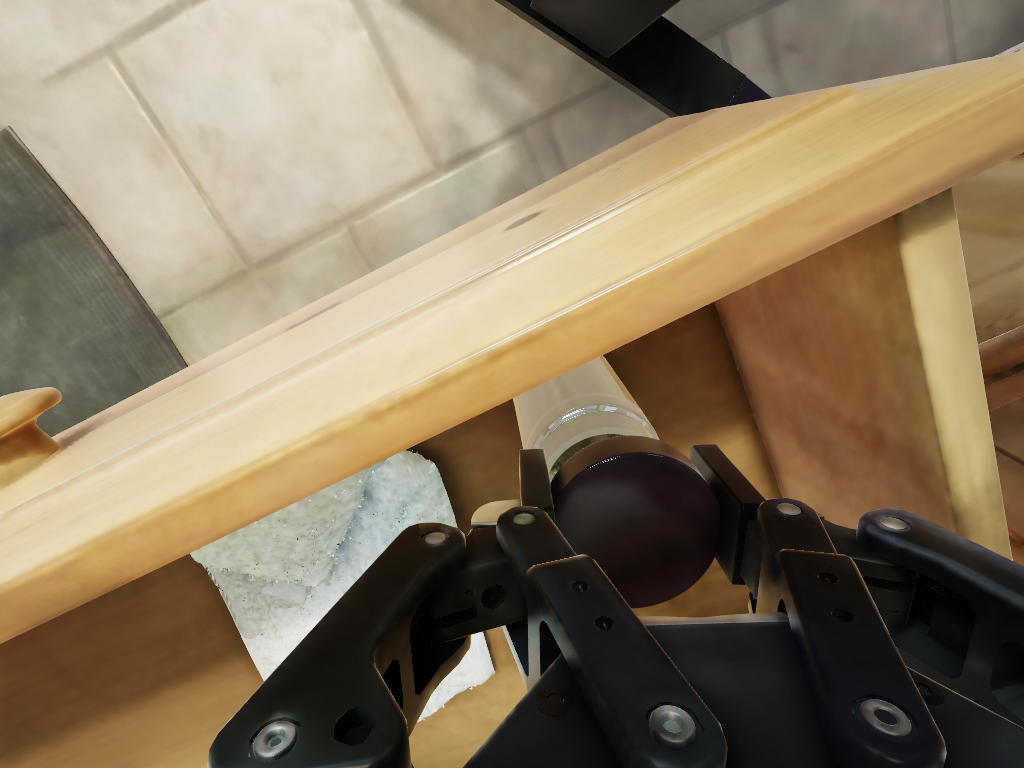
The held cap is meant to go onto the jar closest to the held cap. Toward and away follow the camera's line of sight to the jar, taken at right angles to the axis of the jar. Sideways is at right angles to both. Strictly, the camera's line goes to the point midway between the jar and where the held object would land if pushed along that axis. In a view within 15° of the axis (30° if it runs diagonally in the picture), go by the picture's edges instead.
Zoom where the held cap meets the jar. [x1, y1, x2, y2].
[450, 310, 770, 630]
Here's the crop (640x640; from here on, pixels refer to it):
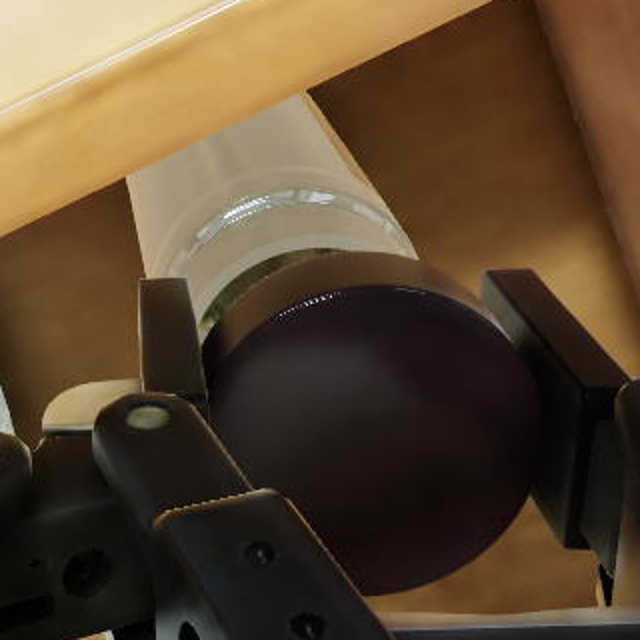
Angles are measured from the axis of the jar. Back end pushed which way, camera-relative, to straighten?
Away from the camera.
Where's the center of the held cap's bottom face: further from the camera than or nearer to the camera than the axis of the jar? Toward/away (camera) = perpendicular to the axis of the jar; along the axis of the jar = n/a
further
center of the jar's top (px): (309, 355)
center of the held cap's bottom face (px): (350, 402)
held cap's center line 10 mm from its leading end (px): (366, 441)
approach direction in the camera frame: [-0.07, -0.37, 0.93]
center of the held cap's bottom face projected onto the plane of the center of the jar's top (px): (331, 360)
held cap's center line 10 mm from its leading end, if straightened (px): (370, 448)
